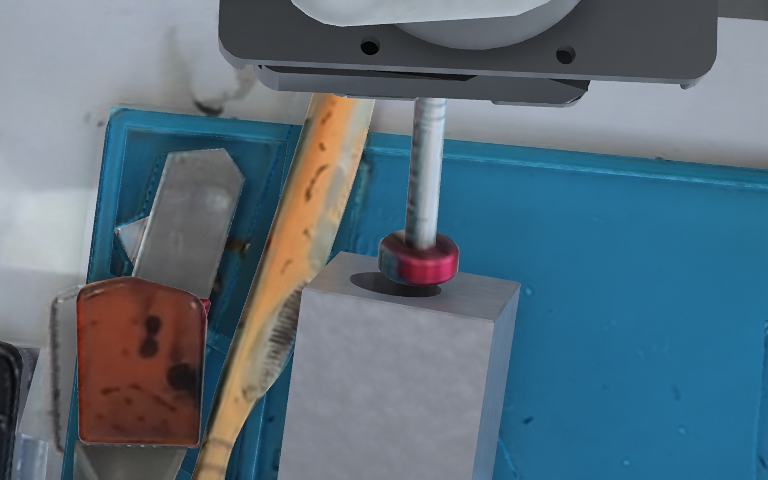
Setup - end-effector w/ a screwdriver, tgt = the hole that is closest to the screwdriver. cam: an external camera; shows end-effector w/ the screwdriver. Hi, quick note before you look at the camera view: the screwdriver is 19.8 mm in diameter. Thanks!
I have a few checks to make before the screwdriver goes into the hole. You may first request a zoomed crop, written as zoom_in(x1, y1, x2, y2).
zoom_in(290, 60, 560, 330)
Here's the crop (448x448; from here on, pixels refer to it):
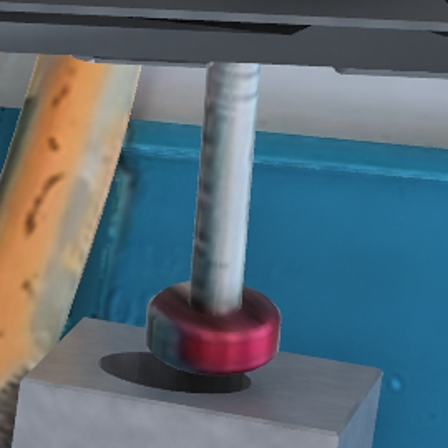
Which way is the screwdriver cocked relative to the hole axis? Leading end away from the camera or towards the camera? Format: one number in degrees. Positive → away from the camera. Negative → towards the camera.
13
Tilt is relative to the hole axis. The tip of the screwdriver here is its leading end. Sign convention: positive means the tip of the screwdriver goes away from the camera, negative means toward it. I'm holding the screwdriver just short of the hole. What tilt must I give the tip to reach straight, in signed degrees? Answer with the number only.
-13
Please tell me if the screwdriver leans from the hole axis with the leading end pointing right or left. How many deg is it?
Right, 3°
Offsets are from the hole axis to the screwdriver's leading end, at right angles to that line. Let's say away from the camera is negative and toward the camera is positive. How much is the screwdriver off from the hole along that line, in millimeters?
-2.0 mm
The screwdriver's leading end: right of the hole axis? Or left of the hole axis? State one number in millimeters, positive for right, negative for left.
4.8
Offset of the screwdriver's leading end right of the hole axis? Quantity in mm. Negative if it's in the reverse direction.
4.8
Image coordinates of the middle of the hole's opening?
[175, 372]
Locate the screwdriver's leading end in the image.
[211, 348]
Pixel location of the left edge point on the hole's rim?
[97, 361]
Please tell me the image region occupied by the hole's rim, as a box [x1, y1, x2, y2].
[98, 351, 252, 393]
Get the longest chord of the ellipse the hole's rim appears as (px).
156 px
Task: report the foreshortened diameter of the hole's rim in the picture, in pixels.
37 px
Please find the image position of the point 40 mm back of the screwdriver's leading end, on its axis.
[230, 102]
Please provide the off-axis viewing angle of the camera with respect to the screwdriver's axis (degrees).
64°
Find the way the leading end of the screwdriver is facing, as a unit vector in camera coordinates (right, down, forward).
[-0.07, 0.90, 0.43]
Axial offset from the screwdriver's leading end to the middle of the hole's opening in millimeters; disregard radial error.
3.9 mm
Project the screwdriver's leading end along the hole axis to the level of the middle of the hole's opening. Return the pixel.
[207, 374]
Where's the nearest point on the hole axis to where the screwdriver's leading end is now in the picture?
[178, 347]
